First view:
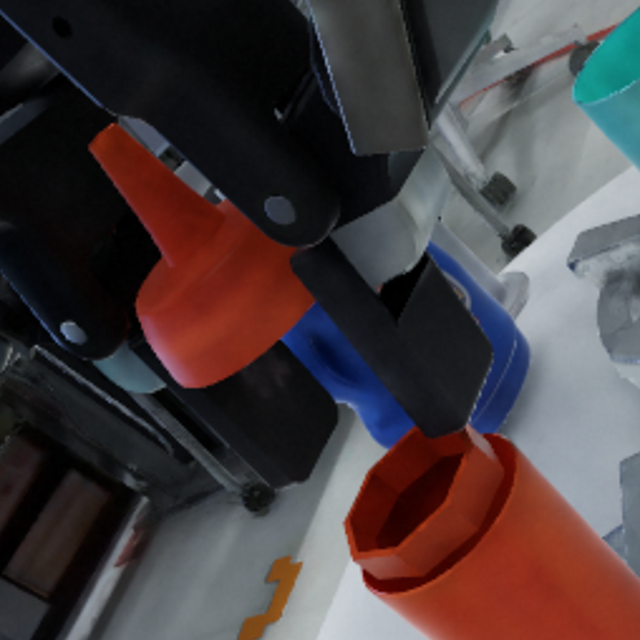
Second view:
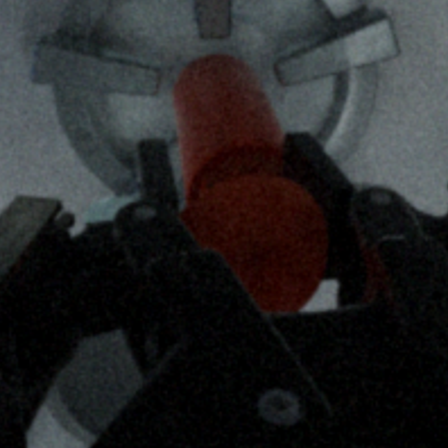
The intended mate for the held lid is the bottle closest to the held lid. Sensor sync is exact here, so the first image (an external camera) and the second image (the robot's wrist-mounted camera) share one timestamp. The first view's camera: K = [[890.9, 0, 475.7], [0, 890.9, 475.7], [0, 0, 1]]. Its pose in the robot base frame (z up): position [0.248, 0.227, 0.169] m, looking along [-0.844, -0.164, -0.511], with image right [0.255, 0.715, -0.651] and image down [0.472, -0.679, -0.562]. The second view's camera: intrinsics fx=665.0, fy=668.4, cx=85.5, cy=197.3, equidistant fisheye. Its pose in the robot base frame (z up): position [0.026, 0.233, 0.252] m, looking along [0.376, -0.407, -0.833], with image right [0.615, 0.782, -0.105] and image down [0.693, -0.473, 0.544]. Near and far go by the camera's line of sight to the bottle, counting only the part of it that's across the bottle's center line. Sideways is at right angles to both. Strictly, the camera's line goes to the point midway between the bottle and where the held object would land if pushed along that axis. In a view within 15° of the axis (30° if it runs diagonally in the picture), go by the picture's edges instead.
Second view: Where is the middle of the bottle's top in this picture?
(250, 212)
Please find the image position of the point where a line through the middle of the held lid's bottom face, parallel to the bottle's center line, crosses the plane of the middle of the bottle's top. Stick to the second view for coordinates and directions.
(234, 165)
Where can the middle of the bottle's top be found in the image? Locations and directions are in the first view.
(405, 485)
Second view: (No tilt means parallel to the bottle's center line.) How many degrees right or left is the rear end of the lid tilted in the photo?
6° right.
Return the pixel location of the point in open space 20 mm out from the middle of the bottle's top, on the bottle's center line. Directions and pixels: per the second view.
(257, 258)
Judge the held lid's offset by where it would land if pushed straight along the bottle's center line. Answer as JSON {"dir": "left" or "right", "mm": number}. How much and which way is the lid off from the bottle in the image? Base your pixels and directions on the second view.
{"dir": "left", "mm": 2}
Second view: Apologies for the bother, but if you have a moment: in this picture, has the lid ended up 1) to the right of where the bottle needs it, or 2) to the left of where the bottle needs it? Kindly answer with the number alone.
2
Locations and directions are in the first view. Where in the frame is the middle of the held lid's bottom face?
(261, 305)
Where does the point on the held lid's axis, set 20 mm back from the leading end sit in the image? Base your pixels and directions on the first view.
(162, 209)
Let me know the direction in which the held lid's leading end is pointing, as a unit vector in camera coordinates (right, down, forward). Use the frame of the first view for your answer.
[0.58, 0.58, 0.57]
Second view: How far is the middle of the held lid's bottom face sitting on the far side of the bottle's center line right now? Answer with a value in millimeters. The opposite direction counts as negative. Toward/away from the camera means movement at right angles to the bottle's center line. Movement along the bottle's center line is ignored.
-15
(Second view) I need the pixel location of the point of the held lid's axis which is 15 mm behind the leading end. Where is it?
(260, 287)
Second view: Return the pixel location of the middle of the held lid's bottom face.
(247, 243)
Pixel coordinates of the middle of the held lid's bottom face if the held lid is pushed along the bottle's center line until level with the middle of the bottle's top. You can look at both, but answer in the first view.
(406, 429)
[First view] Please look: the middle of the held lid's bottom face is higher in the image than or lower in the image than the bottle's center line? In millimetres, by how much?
Higher, 7 mm
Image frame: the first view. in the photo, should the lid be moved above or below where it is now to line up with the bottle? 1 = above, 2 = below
2
